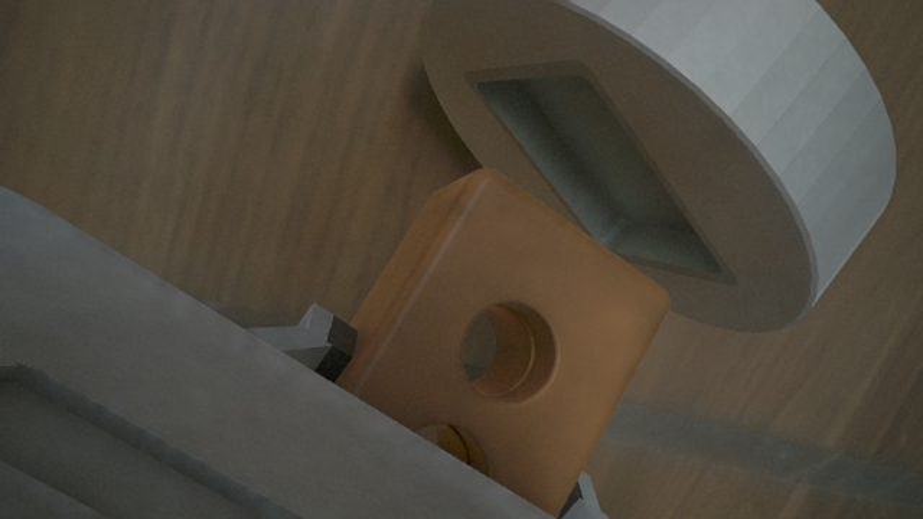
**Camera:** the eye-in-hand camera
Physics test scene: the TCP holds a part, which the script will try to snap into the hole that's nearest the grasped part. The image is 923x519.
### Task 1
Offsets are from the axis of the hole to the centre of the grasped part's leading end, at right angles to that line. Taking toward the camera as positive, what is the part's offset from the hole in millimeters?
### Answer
-9.6 mm
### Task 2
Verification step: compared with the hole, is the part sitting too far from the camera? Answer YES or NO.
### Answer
YES
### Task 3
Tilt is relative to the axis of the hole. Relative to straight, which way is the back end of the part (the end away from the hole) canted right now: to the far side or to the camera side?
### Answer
Far side
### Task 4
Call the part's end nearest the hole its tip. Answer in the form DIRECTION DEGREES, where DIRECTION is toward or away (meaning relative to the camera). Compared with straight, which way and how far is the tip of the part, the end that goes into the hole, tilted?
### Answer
toward 2.3
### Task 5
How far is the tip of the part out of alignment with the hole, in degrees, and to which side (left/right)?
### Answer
10.0 degrees, left
